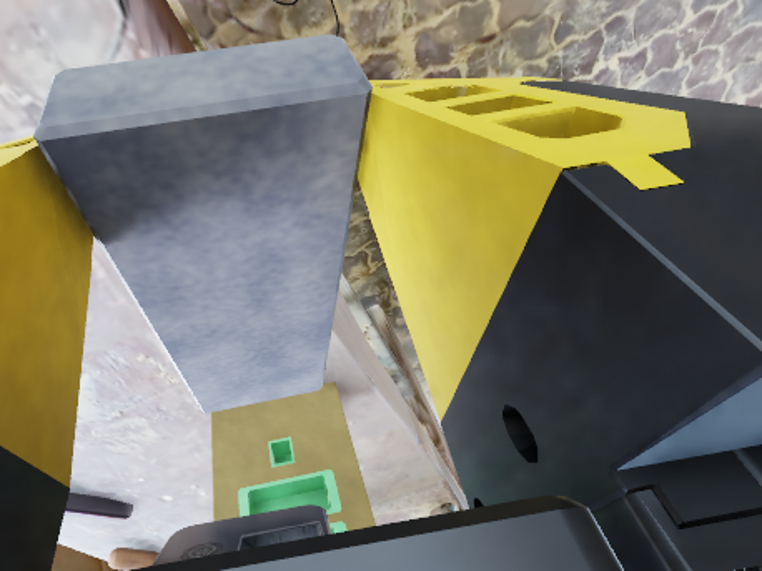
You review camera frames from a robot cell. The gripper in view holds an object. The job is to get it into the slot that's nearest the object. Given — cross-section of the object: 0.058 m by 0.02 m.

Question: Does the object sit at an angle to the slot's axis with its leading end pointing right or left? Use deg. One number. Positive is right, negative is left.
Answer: -0.9
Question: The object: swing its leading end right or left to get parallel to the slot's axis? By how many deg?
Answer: right, 0.9°
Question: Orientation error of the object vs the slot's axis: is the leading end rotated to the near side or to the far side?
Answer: far side
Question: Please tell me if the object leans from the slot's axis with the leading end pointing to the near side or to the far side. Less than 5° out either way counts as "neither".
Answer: far side
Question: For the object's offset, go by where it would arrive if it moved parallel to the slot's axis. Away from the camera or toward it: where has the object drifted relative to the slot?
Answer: Toward it
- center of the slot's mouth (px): [288, 499]
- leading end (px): [260, 380]
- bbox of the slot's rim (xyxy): [247, 474, 331, 526]
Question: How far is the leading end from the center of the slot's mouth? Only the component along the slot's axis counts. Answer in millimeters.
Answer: Hard to tell from this far: about 162 to 202 mm. A closer look would settle it.
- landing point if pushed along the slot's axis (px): [291, 511]
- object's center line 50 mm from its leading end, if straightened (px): [245, 315]
